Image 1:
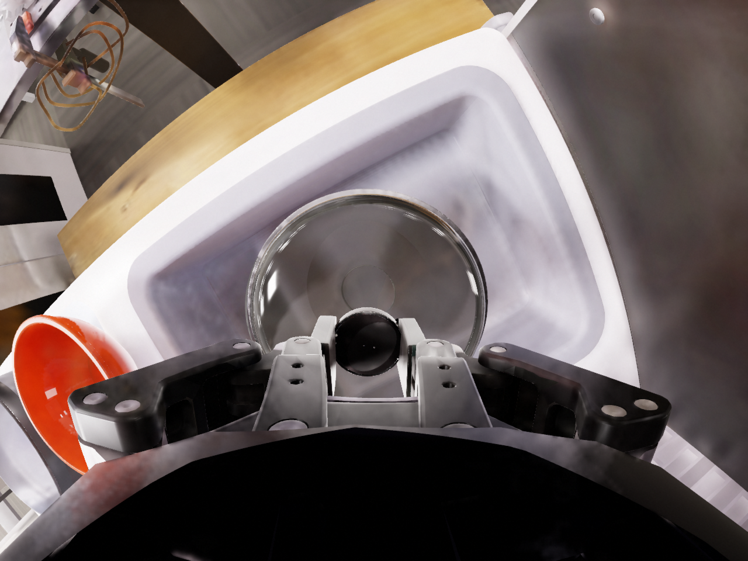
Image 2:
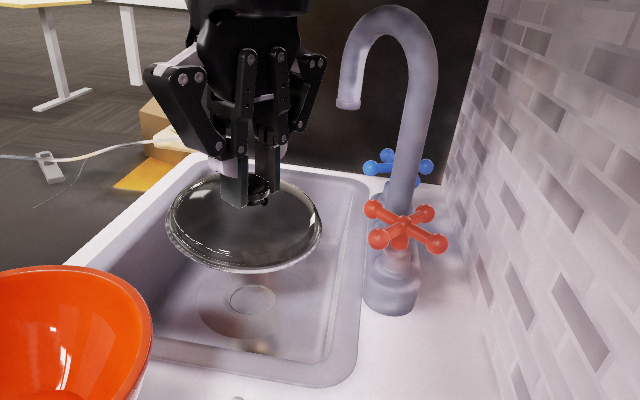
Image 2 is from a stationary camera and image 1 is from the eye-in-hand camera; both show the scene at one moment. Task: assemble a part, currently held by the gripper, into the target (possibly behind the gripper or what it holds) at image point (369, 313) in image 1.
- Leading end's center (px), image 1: [367, 313]
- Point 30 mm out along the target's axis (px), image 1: [369, 331]
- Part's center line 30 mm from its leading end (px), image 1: [367, 340]
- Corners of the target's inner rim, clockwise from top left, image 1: [141, 284], [482, 85], [591, 332], [281, 485]
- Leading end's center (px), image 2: [247, 221]
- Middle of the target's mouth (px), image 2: [250, 232]
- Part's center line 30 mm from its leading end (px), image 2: [249, 189]
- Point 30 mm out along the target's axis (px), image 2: [250, 200]
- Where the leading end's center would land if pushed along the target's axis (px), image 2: [247, 231]
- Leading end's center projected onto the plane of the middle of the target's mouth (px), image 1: [367, 307]

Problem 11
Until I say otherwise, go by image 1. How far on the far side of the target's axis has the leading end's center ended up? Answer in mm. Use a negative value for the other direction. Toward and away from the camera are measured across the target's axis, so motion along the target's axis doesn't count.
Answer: -3

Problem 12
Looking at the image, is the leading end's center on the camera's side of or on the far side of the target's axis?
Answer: Camera's side

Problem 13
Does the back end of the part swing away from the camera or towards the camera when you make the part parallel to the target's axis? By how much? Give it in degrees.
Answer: Towards, 6°

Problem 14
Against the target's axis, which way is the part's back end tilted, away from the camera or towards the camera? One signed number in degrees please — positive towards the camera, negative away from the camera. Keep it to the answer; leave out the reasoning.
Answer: -6
